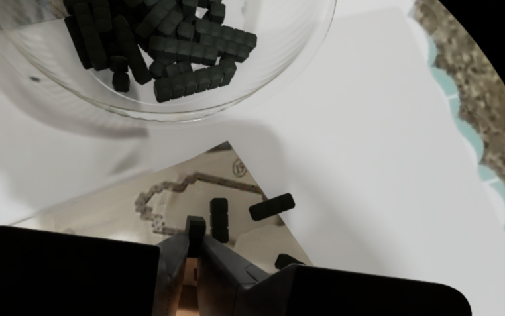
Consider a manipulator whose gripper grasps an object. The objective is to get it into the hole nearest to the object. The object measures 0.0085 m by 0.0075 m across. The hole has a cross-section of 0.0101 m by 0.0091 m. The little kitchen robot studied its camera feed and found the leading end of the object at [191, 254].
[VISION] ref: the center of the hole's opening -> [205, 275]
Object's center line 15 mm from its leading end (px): [197, 220]
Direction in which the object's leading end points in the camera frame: [-0.15, 0.97, 0.18]
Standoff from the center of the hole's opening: 7.2 mm
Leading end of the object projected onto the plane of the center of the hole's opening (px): [189, 270]
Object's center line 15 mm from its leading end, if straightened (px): [197, 220]
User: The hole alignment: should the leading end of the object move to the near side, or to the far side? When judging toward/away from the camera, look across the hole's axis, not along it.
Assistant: Near side
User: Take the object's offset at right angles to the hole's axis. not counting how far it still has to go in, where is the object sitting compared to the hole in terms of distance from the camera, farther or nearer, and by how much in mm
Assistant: farther, 1.6 mm
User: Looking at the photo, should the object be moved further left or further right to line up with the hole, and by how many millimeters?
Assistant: Further right, 6.8 mm
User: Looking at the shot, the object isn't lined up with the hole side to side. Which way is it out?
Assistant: Left
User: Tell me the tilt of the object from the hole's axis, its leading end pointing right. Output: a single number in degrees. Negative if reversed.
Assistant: 0
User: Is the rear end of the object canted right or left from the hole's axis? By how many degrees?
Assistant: 0°
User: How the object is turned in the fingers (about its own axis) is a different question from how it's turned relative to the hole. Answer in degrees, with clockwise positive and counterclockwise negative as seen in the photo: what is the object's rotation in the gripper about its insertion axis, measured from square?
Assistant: -8°
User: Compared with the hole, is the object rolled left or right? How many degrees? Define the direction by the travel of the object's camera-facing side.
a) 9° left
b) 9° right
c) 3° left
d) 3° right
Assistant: b
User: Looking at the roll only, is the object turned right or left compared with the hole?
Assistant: Right
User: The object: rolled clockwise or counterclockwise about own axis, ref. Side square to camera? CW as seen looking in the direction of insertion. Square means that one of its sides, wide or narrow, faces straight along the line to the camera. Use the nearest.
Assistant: Counterclockwise
